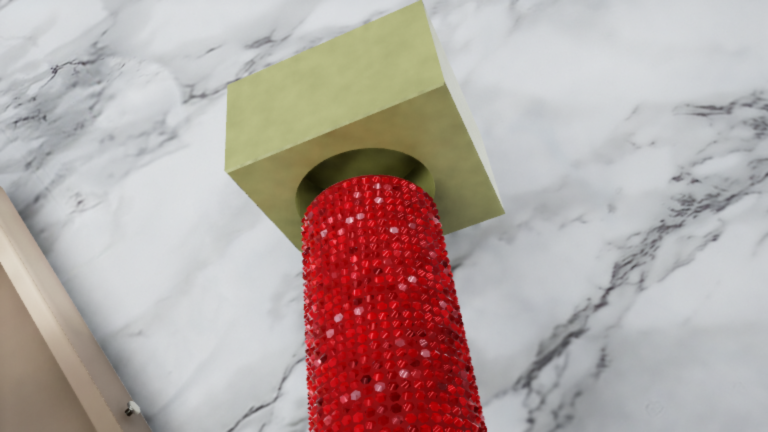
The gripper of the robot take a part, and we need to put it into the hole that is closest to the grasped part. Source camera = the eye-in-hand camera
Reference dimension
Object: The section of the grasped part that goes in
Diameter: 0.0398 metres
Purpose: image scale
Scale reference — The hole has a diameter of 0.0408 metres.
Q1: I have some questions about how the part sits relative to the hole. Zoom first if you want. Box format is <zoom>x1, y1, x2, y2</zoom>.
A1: <zoom>110, 42, 500, 432</zoom>
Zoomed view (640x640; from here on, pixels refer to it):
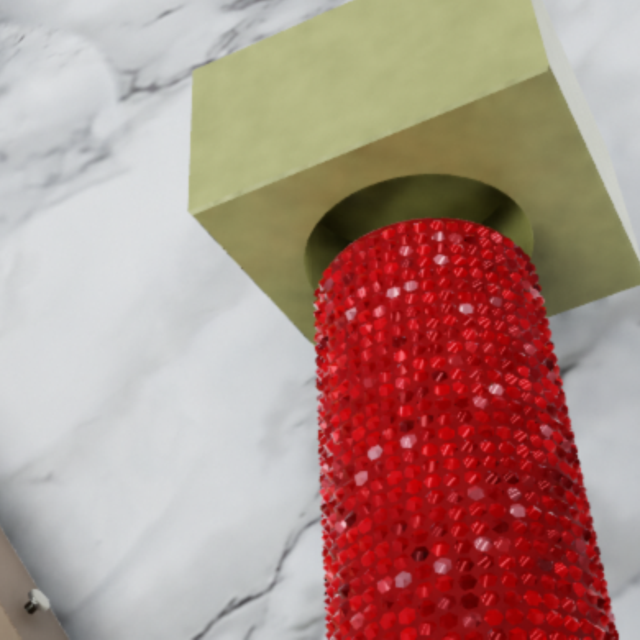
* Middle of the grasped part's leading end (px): (425, 287)
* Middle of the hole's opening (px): (420, 256)
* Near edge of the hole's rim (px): (408, 175)
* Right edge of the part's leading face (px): (532, 273)
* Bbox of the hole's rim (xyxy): [304, 174, 533, 327]
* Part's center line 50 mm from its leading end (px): (458, 546)
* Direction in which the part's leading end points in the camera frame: [-0.11, -0.76, 0.64]
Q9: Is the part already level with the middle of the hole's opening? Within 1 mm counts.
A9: No
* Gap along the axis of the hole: 5.4 mm
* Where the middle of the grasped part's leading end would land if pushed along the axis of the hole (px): (422, 264)
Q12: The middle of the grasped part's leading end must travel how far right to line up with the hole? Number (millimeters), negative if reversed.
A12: -0.2
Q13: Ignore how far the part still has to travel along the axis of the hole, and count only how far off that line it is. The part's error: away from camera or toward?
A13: Away from the camera.
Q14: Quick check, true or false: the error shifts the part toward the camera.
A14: False
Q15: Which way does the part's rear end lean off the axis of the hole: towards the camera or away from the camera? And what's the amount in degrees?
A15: Towards, 0.7 degrees
